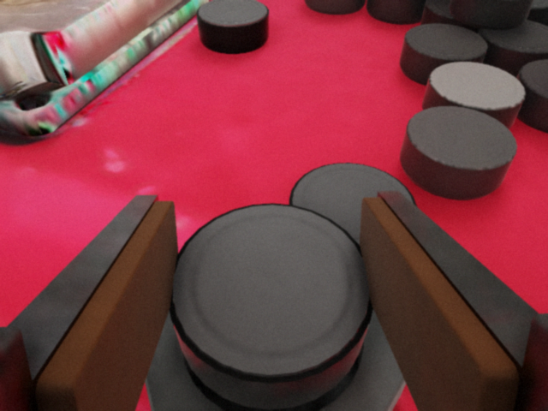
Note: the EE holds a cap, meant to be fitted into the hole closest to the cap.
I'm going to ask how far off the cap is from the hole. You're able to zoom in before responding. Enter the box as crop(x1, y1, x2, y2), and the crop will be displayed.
crop(130, 71, 470, 411)
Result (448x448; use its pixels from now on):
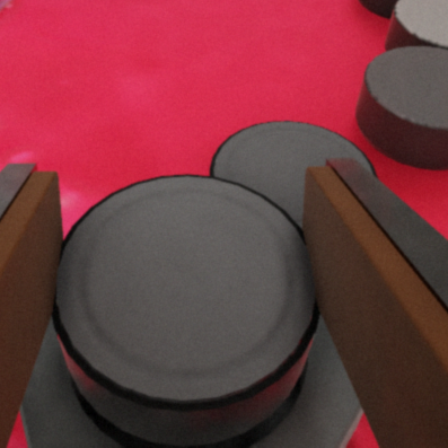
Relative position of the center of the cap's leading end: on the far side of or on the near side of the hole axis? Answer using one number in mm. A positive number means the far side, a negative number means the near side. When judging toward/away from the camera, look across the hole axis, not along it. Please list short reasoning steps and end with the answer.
Bottom at [186, 325], hole at [187, 338]
Gap along the axis ≈ 3.2 mm
Pushed straight in, it lands at [186, 337]
Its miss has a component of 1.0 px to the far side
Scale that way ≈ 6.03 px/mm
Offset = 1.0 / 6.03 = 0.2 mm
Final answer: 0.2
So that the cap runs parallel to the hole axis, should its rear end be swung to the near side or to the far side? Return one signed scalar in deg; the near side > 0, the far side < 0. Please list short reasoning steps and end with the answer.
Bottom at [186, 325]
10 mm back along its center line: [186, 289]
If it were straight, that would be at [185, 285]
The difference has a component of 3.9 px to the near side
At about 6.29 px/mm, that's 3.9 / 6.29 = 0.6 mm
Its rear end leans asin(0.6 / 10) = 3° that way, so its bottom points to the far side
Final answer: -3
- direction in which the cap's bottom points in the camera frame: [0.00, 0.66, 0.75]
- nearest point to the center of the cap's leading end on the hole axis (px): [187, 326]
